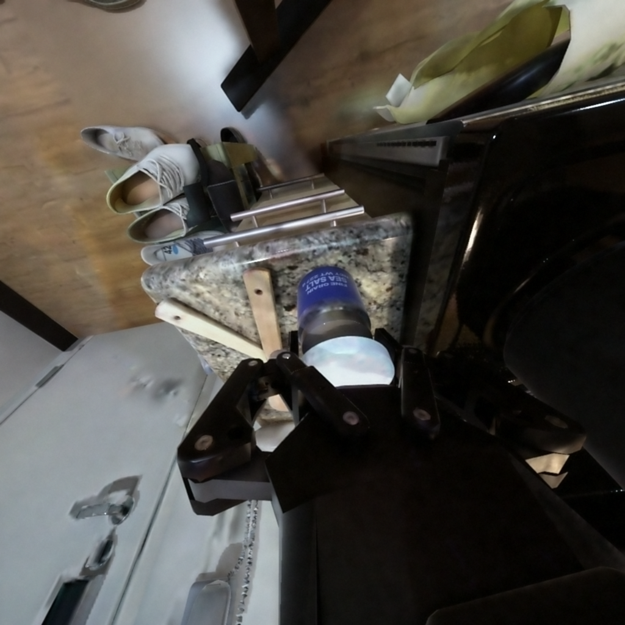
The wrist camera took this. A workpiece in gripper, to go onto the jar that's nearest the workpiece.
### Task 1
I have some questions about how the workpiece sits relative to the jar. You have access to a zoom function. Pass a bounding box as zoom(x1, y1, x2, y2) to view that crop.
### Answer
zoom(270, 280, 400, 410)
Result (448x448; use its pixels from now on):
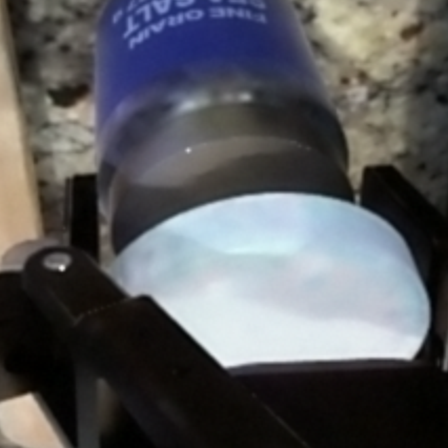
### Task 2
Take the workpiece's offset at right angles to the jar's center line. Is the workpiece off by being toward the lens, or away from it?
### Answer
Toward the lens, 4 mm.
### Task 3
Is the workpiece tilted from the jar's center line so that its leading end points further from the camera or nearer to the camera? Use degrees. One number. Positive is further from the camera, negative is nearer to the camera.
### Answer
-1
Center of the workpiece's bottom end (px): (251, 302)
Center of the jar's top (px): (233, 231)
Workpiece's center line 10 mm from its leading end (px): (261, 345)
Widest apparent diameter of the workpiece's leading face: 323 px
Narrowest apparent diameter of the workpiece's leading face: 186 px
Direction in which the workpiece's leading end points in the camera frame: [-0.07, -0.64, 0.76]
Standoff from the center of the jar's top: 23 mm
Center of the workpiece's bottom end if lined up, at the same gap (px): (252, 313)
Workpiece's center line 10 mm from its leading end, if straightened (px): (261, 345)
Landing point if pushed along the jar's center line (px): (233, 220)
